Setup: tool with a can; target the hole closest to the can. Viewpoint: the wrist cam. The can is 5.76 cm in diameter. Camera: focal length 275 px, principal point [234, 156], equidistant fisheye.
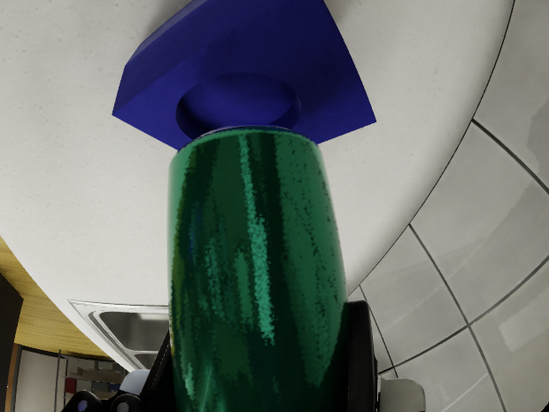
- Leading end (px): [244, 156]
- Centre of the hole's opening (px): [238, 117]
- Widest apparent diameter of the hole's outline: 126 px
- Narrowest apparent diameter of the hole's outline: 77 px
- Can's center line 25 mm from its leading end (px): [250, 220]
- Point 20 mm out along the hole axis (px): [241, 155]
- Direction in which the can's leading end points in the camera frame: [-0.07, -0.89, 0.45]
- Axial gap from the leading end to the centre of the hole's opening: 26.4 mm
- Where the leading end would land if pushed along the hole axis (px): [240, 102]
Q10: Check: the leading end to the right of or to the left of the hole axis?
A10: Right
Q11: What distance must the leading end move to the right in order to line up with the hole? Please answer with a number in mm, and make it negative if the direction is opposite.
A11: -1.3
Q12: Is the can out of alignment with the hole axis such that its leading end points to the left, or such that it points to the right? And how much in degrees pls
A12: Left, 1°
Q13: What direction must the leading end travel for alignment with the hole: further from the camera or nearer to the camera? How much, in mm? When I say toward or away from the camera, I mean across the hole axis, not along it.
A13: Further, 10.6 mm
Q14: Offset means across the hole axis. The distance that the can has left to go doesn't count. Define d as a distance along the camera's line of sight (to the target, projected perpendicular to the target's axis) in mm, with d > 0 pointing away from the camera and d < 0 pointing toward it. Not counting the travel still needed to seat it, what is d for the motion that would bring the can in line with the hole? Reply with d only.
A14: 10.6
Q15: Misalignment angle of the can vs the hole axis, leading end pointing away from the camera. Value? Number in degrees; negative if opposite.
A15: -2
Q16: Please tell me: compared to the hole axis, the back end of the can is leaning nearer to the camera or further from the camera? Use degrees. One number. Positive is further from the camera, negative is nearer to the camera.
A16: 2
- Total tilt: 2°
